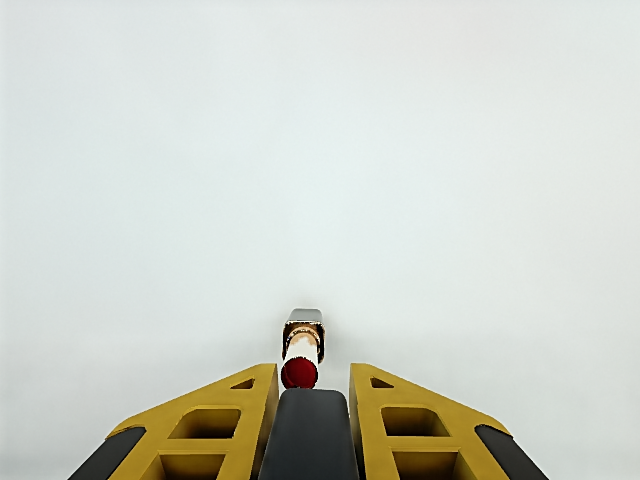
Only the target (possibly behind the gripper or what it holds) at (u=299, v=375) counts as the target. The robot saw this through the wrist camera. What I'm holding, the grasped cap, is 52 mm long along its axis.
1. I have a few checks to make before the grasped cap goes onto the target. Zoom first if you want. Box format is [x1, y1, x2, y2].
[210, 270, 420, 480]
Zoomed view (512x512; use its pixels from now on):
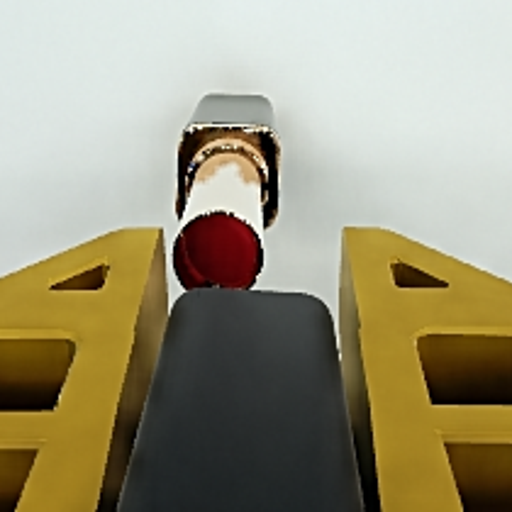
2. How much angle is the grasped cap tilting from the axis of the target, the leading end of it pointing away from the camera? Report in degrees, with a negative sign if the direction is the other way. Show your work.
Leading end at (248, 373)
10 mm back along its center line: (245, 437)
If it were straight, that would be at (248, 427)
The difference has a component of 9.7 px farther from the camera
At about 13.48 px/mm, that's 9.7 / 13.48 = 0.7 mm
Its back end leans asin(0.7 / 10) = 4° that way, so its leading end points closer to the camera
Answer: -4
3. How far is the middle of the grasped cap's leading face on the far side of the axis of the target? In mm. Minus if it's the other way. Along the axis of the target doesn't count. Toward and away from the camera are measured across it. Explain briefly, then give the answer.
Leading end at (248, 373), target at (217, 256)
Gap along the axis ≈ 8.6 mm
Pushed straight on, it lands at (248, 336)
Its miss has a component of 77.9 px farther from the camera
Scale that way ≈ 10.41 px/mm
Offset = 77.9 / 10.41 = 7.5 mm
Answer: 7.5
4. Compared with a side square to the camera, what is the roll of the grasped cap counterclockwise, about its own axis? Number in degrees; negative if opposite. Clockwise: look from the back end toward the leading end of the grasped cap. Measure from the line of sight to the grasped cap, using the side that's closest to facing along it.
0
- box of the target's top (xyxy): [171, 209, 264, 305]
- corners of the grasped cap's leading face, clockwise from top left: (170, 285), (335, 294), (326, 461), (161, 452)
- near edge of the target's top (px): (220, 209)
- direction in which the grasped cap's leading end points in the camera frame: [0.00, 0.02, 1.00]
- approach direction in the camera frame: [-0.02, 0.09, 1.00]
